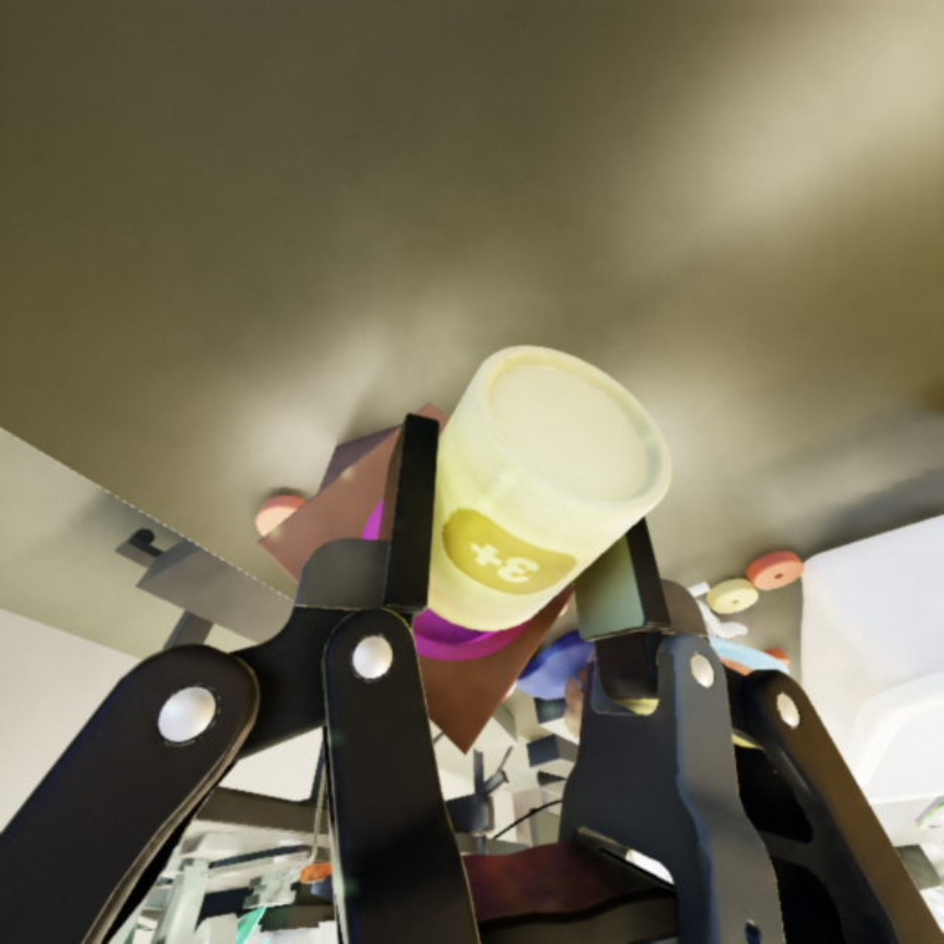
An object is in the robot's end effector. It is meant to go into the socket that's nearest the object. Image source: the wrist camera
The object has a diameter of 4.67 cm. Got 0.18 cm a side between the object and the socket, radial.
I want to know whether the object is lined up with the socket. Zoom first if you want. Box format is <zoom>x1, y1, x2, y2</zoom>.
<zoom>280, 370, 660, 750</zoom>
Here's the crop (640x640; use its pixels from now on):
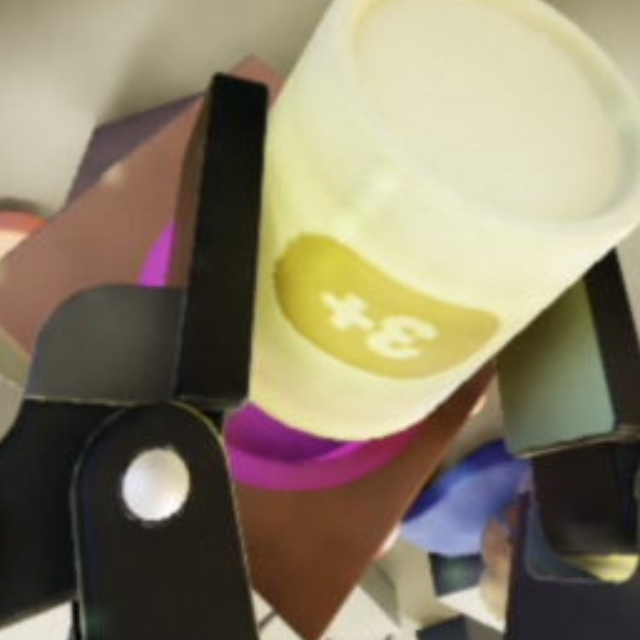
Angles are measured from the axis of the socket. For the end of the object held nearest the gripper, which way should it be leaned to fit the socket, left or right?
left
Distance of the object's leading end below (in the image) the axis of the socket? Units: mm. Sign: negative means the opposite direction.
-0.3
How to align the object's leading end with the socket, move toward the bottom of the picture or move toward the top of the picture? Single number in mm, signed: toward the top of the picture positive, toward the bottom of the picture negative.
-0.3
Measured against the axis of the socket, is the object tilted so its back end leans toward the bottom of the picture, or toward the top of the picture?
Up
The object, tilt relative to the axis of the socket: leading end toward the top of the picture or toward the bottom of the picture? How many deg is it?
Down, 11 degrees
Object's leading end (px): [337, 286]
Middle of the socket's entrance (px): [297, 311]
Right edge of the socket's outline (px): [429, 316]
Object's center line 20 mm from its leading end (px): [387, 222]
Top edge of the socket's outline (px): [300, 186]
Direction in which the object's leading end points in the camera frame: [-0.33, 0.57, 0.75]
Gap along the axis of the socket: 17.2 mm
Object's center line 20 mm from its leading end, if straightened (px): [366, 246]
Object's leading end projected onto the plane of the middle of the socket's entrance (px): [319, 310]
